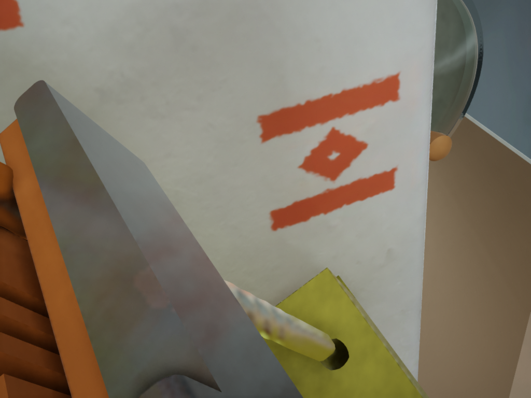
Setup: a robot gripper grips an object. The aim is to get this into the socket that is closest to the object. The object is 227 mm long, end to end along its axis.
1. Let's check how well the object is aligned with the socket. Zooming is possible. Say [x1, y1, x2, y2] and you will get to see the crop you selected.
[260, 278, 380, 398]
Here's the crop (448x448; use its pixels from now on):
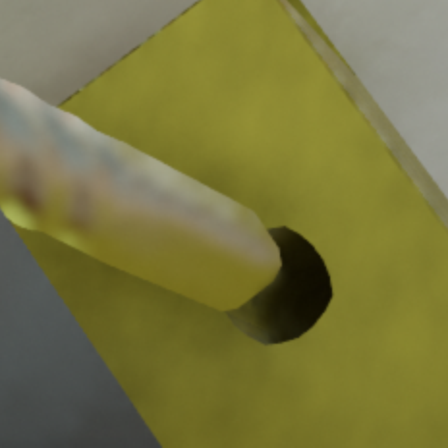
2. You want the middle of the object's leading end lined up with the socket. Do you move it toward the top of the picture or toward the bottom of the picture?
Up
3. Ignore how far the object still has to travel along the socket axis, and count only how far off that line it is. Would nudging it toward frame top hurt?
No
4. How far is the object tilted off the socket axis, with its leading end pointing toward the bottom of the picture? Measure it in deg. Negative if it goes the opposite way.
1
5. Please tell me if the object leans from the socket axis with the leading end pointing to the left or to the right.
Right
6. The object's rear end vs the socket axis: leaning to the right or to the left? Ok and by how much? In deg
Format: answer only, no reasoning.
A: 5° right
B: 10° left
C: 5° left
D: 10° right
C
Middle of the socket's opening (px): (275,285)
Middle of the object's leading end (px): (236,259)
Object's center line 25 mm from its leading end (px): (76,183)
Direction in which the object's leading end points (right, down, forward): [0.39, 0.35, 0.85]
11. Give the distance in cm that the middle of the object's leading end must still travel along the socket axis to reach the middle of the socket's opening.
Can't tell exactly from nearly end-on: roughly 0.80 to 2.60 cm. A side view would settle it.
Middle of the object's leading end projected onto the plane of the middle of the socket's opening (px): (306,300)
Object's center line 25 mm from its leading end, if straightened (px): (119,191)
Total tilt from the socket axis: 5°
